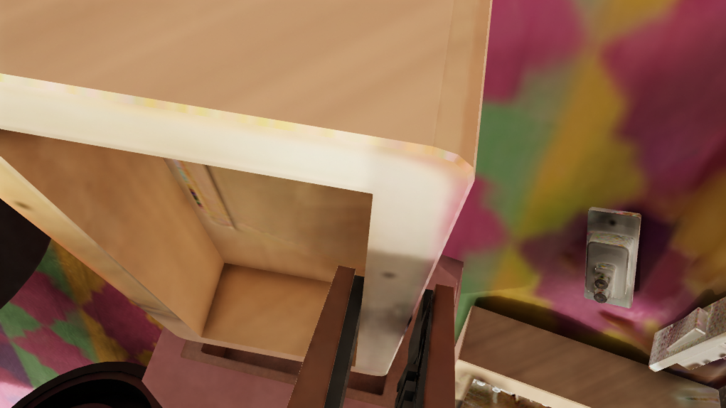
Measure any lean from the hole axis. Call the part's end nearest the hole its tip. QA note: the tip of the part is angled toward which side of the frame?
Left
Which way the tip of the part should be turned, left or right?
It should be turned to the right.
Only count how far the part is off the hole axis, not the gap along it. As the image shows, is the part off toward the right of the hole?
Yes
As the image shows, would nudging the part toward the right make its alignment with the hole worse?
Yes
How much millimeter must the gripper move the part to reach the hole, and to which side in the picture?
4.1 mm to the left
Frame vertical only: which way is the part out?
Toward the bottom
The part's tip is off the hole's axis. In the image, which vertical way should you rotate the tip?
Down
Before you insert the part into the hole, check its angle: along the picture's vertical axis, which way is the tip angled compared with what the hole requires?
Up
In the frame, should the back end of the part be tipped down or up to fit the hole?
up
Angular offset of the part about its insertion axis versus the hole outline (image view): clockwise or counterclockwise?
counterclockwise
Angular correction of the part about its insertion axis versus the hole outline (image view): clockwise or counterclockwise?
clockwise
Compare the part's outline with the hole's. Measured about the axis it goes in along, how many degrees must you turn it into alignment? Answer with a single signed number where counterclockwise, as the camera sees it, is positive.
-4 degrees
